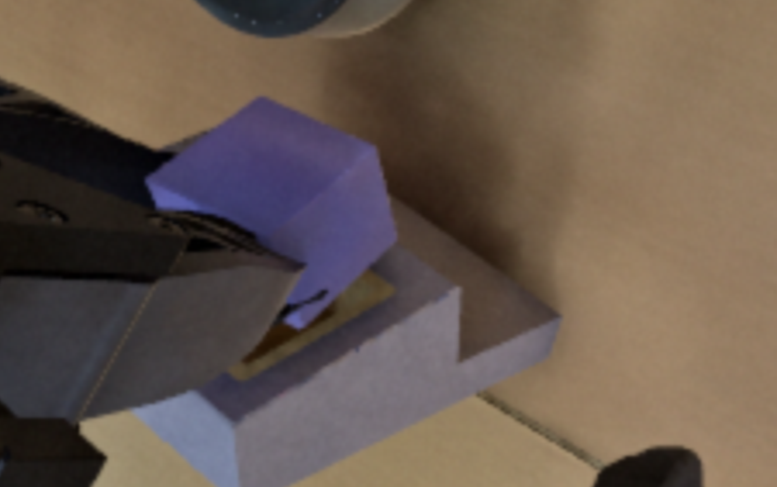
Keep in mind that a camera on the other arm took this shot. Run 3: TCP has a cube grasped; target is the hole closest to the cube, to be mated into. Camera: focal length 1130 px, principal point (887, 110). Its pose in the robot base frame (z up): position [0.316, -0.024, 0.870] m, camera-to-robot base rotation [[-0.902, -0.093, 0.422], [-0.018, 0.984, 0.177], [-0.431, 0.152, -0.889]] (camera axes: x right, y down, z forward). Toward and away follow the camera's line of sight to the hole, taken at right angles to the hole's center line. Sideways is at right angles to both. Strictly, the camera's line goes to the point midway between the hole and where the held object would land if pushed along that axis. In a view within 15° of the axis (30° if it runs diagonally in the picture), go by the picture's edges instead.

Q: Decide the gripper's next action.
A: Tilt the cube's tail end 9° right and 5° away from the camera, pivoting on its leading end. Turn it 10° clockwise, as seen from its tail end. Shift the cube 6 mm left. Then push it straight in.

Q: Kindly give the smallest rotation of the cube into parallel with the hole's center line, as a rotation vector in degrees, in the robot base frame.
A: [10, -4, 0]

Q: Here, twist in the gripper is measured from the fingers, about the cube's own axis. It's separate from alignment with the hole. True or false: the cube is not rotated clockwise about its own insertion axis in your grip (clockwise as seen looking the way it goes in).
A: True

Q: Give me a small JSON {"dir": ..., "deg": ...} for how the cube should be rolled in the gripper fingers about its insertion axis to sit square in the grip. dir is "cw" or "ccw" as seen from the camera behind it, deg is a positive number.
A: {"dir": "cw", "deg": 10}

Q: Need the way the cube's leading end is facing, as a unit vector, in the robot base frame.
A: [0.34, 0.84, -0.43]

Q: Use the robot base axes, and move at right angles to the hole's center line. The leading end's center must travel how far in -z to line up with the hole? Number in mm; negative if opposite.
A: -5

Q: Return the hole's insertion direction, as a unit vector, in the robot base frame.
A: [0.37, 0.90, -0.25]

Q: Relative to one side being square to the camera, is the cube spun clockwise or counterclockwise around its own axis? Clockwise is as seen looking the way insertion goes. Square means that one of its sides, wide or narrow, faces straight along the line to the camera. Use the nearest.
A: Counterclockwise
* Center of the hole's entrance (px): (264, 287)
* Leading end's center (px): (295, 256)
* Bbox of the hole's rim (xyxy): [145, 219, 377, 366]
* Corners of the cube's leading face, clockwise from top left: (184, 275), (290, 188), (400, 239), (301, 332)
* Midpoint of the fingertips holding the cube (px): (291, 223)
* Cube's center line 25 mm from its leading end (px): (268, 174)
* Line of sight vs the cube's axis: 43°
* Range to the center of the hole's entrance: 27.5 cm
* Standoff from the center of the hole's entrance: 7 mm
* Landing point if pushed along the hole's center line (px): (297, 281)
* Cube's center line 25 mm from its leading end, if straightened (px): (290, 163)
